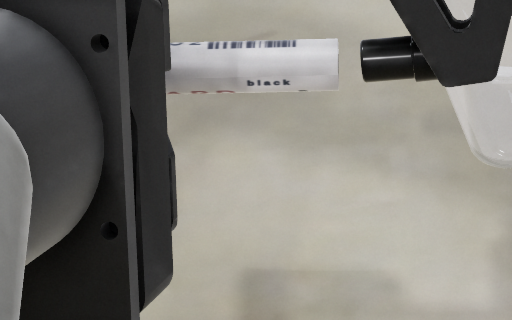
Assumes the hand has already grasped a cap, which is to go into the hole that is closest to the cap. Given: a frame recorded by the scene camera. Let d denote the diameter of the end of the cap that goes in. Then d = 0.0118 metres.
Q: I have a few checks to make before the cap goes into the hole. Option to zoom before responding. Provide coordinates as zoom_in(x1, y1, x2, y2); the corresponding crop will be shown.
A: zoom_in(290, 0, 440, 150)
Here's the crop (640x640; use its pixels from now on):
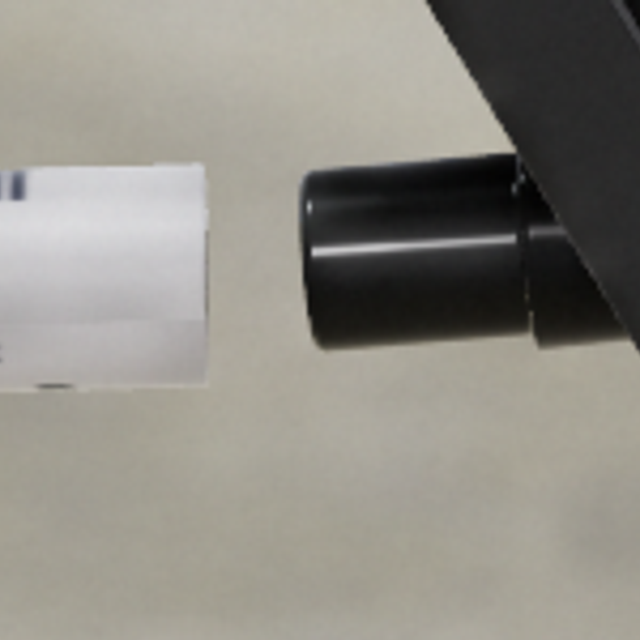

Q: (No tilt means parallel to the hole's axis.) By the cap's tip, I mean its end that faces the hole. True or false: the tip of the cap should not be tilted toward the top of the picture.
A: False

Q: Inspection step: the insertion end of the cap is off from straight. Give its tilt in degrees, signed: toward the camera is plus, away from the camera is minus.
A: -5°

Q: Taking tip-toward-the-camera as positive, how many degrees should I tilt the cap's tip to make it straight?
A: 5 degrees

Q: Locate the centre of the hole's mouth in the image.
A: (206, 275)

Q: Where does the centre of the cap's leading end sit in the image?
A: (308, 262)

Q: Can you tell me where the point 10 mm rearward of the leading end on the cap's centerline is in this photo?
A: (464, 249)

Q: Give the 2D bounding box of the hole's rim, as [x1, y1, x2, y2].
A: [204, 180, 209, 371]

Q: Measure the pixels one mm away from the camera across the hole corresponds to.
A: 0.1

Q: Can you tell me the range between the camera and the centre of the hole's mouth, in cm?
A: 41.7 cm

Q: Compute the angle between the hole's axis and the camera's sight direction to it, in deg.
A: 89

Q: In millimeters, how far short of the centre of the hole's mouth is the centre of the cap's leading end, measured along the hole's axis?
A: 6.5 mm

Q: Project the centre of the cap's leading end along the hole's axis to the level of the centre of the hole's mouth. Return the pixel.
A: (207, 264)

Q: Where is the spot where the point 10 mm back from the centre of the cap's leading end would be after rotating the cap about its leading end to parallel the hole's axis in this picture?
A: (465, 258)

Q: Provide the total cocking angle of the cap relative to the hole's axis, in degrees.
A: 6
